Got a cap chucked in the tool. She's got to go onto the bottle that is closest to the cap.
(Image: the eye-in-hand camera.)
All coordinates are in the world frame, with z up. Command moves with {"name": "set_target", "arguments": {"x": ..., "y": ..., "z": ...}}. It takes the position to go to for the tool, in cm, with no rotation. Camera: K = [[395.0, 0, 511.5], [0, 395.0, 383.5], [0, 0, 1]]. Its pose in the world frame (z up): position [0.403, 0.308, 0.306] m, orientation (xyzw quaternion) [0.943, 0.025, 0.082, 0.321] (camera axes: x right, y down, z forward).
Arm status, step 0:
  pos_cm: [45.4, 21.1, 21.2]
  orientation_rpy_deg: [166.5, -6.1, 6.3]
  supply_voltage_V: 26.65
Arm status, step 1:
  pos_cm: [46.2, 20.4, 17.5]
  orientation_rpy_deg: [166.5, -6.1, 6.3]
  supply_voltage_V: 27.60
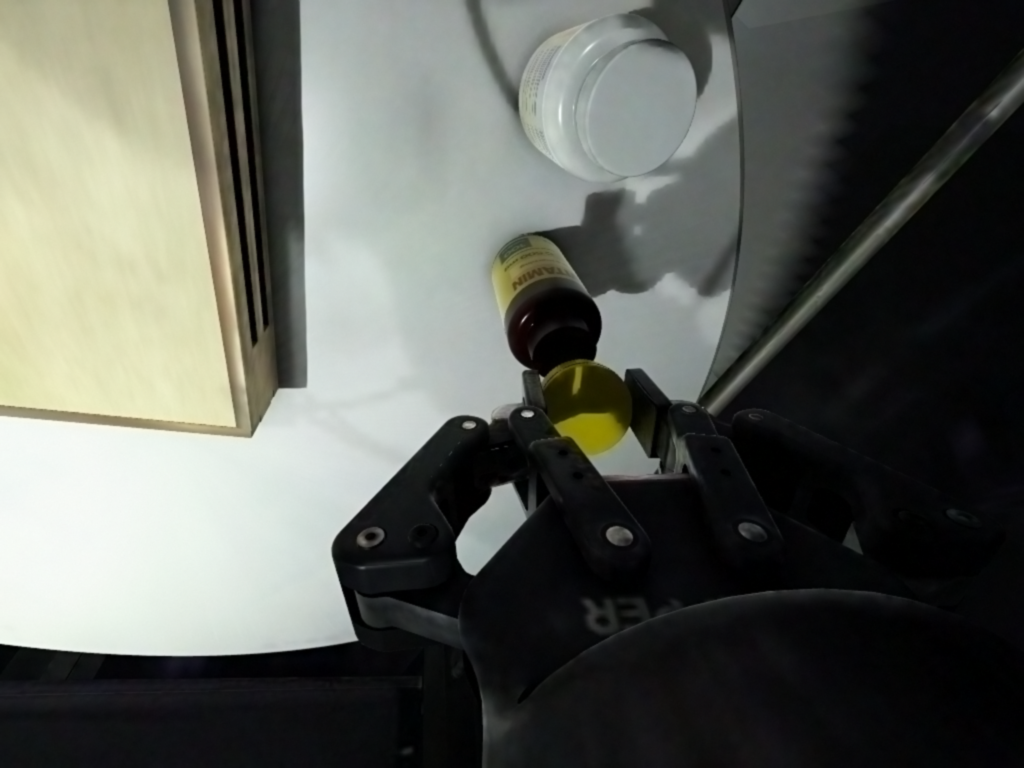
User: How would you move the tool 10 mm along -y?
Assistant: {"name": "set_target", "arguments": {"x": 46.2, "y": 19.4, "z": 17.5}}

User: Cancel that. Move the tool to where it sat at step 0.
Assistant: {"name": "set_target", "arguments": {"x": 45.4, "y": 21.1, "z": 21.2}}

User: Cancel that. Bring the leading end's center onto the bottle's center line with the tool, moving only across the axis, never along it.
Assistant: {"name": "set_target", "arguments": {"x": 46.0, "y": 21.2, "z": 17.5}}
